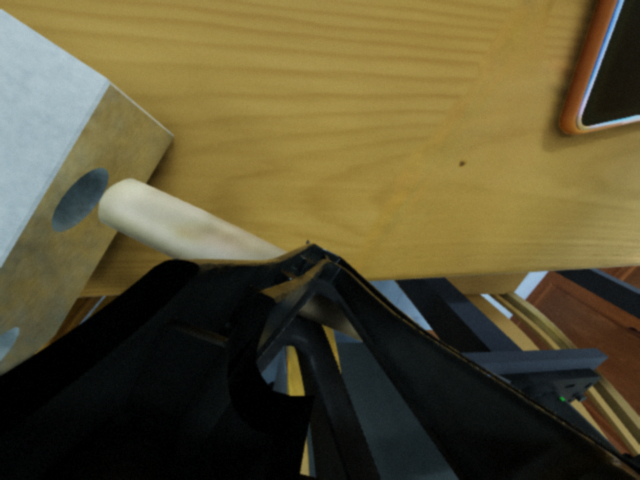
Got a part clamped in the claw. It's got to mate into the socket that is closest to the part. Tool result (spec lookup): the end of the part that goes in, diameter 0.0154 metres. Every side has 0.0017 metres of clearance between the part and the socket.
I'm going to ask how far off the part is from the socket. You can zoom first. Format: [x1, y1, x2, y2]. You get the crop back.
[20, 40, 290, 310]
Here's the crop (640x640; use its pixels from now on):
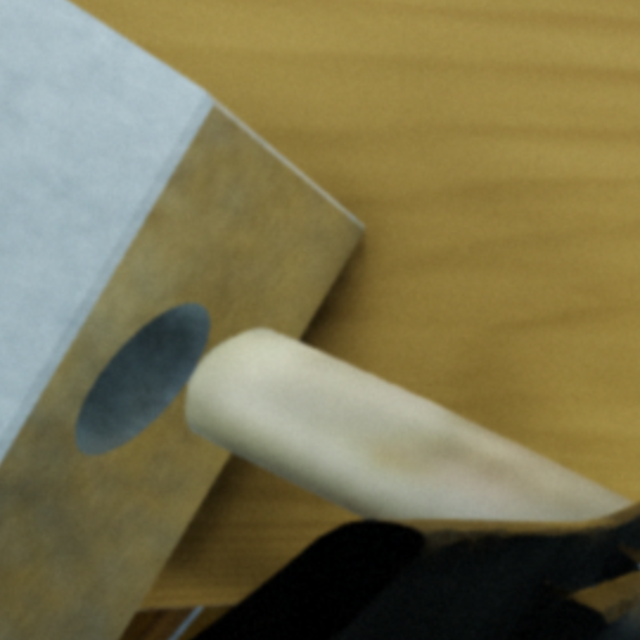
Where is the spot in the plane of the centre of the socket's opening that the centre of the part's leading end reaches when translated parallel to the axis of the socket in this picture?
(162, 347)
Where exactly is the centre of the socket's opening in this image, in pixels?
(149, 378)
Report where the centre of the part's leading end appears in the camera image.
(219, 373)
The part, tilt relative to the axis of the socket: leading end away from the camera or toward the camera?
away
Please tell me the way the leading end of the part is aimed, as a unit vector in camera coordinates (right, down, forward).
[-0.85, -0.46, -0.24]
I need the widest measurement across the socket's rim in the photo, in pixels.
189 px
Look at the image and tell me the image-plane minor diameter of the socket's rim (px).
74 px
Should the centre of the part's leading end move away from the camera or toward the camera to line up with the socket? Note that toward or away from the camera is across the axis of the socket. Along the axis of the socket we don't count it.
away
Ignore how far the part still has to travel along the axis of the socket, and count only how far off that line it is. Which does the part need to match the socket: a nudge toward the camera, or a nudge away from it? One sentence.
It needs a nudge away from the camera.
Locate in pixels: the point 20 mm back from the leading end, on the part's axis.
(400, 459)
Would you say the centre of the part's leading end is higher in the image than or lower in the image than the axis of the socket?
higher
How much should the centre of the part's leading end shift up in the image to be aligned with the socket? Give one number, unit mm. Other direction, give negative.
-3
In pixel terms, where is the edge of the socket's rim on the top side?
(204, 306)
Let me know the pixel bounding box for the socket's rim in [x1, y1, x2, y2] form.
[74, 302, 210, 455]
